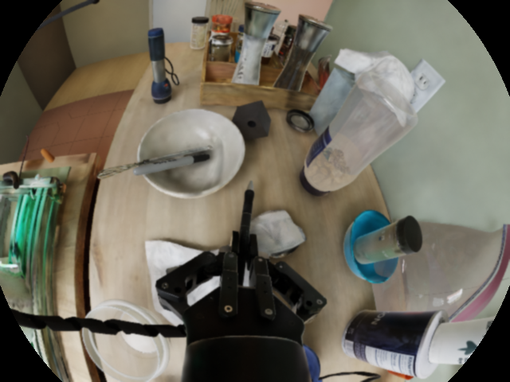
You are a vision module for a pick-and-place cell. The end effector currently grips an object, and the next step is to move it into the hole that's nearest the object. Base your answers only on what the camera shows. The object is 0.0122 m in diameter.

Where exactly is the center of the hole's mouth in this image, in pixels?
[251, 124]
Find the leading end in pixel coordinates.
[251, 181]
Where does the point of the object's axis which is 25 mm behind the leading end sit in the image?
[248, 198]
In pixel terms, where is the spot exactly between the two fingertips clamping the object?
[242, 239]
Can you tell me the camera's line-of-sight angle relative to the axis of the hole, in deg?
42
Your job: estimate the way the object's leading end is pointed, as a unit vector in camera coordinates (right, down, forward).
[0.11, -0.87, 0.47]
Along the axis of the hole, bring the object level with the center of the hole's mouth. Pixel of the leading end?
[262, 129]
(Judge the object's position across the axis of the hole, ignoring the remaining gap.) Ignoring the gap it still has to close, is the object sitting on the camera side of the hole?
No
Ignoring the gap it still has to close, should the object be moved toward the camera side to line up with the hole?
Yes
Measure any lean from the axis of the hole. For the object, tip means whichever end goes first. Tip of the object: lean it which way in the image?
Right
